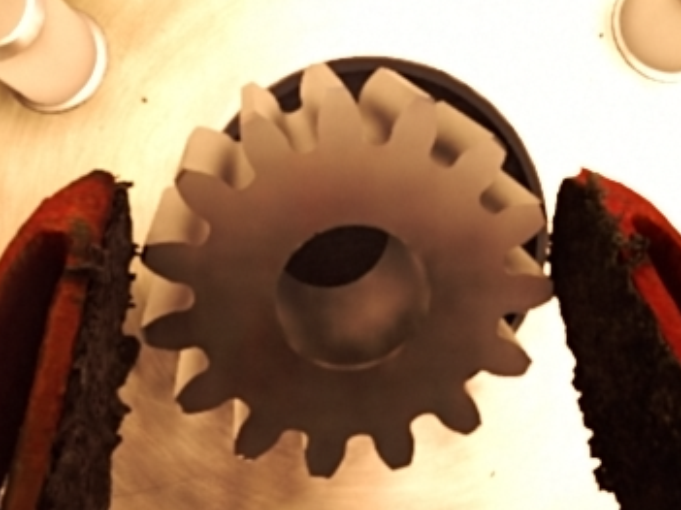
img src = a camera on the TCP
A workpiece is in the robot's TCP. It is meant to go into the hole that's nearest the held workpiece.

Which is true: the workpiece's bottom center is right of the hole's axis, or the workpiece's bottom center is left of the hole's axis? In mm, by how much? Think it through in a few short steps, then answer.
Bottom at (329, 230), hole at (367, 230)
Gap along the axis ≈ 15.1 mm
Pushed straight in, it lands at (334, 239)
Its miss has a component of 33.2 px left
Scale that way ≈ 7.14 px/mm
Offset = 33.2 / 7.14 = 4.6 mm
Final answer: Left, 4.6 mm
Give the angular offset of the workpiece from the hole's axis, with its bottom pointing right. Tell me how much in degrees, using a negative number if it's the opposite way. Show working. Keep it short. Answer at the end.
Bottom at (329, 230)
20 mm back along its center line: (346, 281)
If it were straight, that would be at (319, 212)
The difference has a component of 25.1 px right
At about 9.62 px/mm, that's 25.1 / 9.62 = 2.6 mm
Its top leans asin(2.6 / 20) = 7° that way, so its bottom points left
Final answer: -7
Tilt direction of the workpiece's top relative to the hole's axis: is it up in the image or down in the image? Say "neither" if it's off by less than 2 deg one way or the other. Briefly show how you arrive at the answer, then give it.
Bottom at (329, 230)
20 mm back along its center line: (346, 281)
If it were straight, that would be at (319, 212)
The difference has a component of 68.9 px down in the image
At about 9.51 px/mm, that's 68.9 / 9.51 = 7.2 mm
Its top leans asin(7.2 / 20) = 21° that way, so its bottom points up in the image
Final answer: Down
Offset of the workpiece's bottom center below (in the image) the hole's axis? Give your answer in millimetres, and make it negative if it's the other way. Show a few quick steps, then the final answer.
Bottom at (329, 230), hole at (367, 230)
Gap along the axis ≈ 15.1 mm
Pushed straight in, it lands at (334, 239)
Its miss has a component of 7.9 px down in the image
Scale that way ≈ 7.06 px/mm
Offset = 7.9 / 7.06 = 1.1 mm
Final answer: +1.1
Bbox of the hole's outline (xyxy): [189, 57, 544, 408]
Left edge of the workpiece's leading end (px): (158, 240)
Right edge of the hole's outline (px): (547, 219)
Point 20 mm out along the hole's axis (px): (365, 215)
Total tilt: 23 deg
